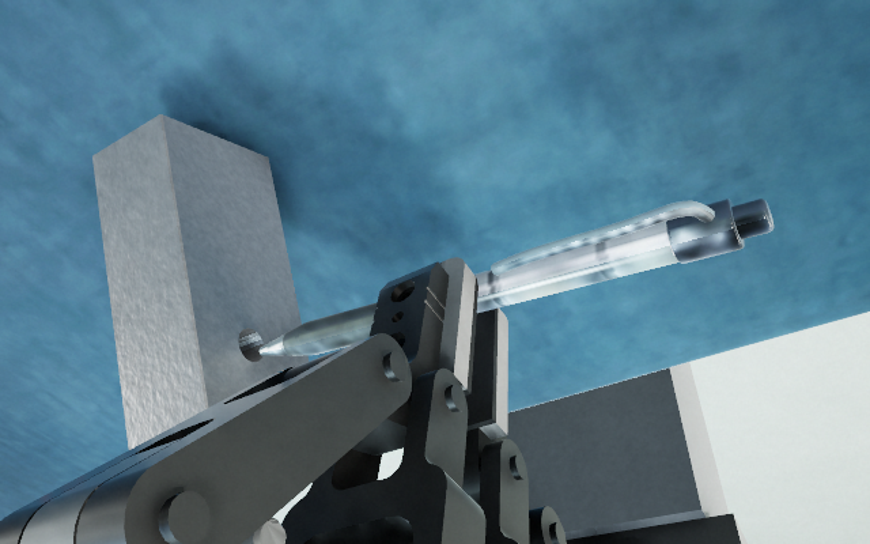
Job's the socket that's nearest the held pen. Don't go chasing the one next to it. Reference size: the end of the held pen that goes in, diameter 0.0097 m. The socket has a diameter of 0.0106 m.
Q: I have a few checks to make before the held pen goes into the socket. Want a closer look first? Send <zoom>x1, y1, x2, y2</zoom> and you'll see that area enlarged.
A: <zoom>210, 270, 350, 410</zoom>
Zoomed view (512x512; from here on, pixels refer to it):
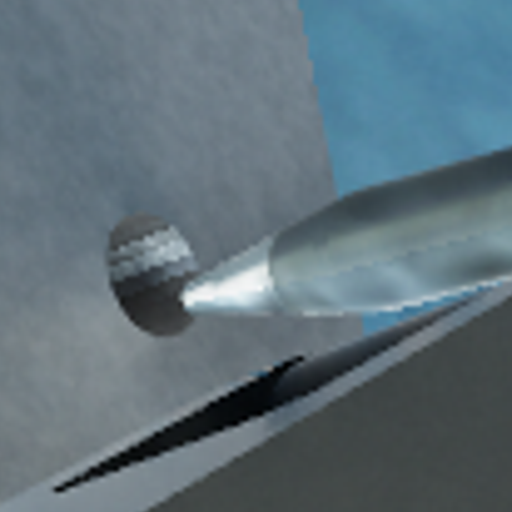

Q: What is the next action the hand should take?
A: Tilt the held pen's back end 3.8° toward the top of the picture and 7.7° away from the viewer, pivoting on its leading end. Shift the held pen 3.0 mm toward the top of the picture and 2.1 mm toward the viewer. Then slide it straight in.
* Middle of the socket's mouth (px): (154, 274)
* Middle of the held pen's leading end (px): (195, 298)
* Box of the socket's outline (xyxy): [106, 212, 199, 338]
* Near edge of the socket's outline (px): (112, 290)
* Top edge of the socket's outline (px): (131, 213)
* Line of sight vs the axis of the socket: 49.9°
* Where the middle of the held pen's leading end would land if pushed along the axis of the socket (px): (183, 303)
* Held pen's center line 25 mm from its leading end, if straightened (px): (433, 207)
